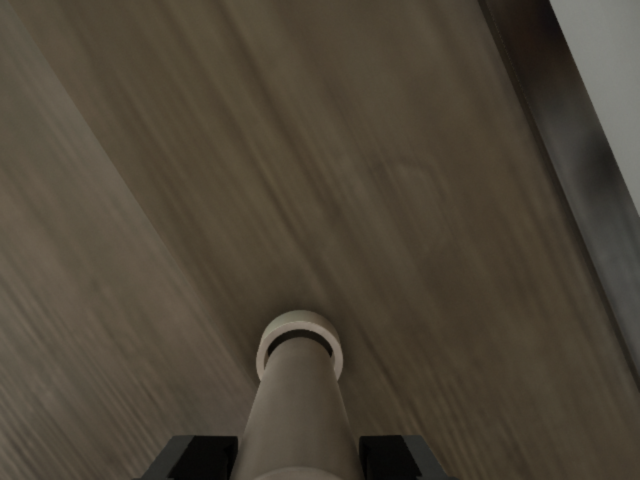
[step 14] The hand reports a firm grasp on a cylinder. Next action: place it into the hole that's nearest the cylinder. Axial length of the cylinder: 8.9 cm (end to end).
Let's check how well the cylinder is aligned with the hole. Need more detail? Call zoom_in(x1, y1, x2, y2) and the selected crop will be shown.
zoom_in(210, 270, 420, 480)
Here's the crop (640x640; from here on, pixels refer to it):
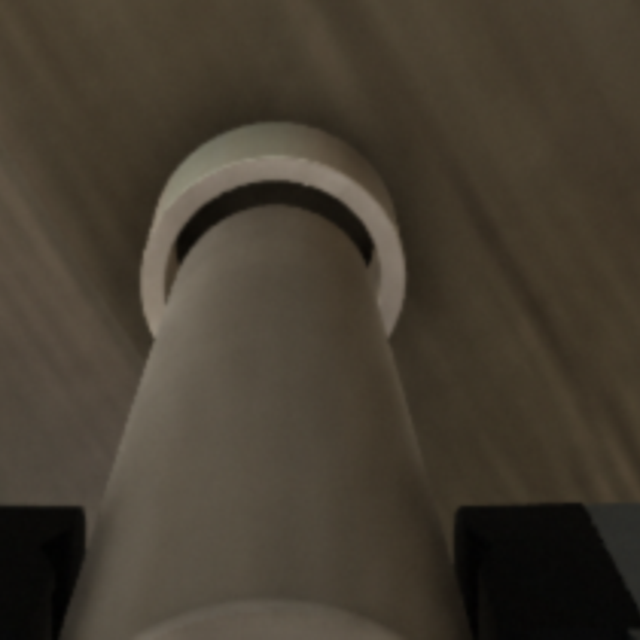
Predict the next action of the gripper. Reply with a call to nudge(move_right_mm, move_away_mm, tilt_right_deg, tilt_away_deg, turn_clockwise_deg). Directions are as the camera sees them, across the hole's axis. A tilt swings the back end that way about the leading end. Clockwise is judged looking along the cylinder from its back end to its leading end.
nudge(0.0, 0.4, 0, 11, 0)
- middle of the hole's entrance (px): (273, 283)
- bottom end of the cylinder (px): (272, 307)
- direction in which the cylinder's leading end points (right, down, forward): [-0.05, 0.04, 1.00]
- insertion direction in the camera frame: [-0.05, -0.15, 0.99]
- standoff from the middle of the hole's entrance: 7.2 mm
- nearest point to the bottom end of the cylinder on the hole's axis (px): (272, 309)
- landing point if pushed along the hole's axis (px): (273, 280)
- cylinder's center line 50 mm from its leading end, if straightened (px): (264, 598)
